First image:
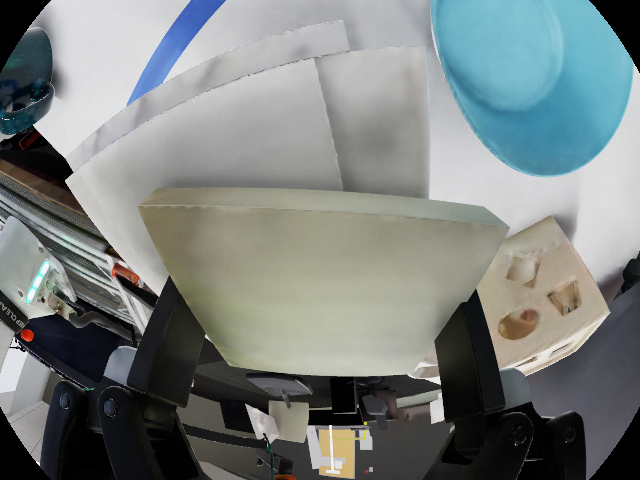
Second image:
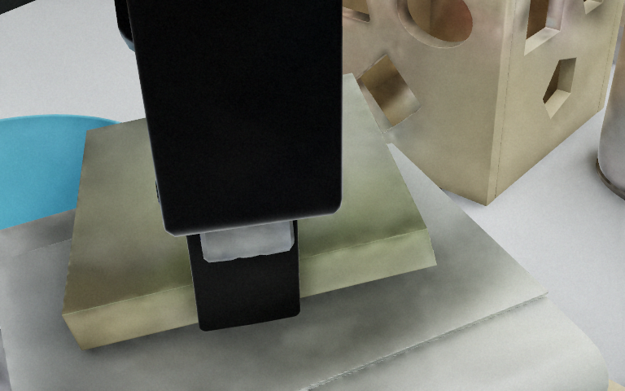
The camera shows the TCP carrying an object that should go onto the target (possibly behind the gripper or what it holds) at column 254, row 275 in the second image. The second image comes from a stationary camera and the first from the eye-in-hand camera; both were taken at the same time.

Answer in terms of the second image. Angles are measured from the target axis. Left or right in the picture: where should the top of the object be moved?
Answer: Right
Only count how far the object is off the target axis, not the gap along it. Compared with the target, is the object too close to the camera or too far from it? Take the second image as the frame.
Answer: Too far
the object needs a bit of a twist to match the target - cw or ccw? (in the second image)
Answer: ccw
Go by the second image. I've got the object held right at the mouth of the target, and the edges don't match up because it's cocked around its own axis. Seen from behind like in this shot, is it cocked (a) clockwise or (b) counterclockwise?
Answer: a
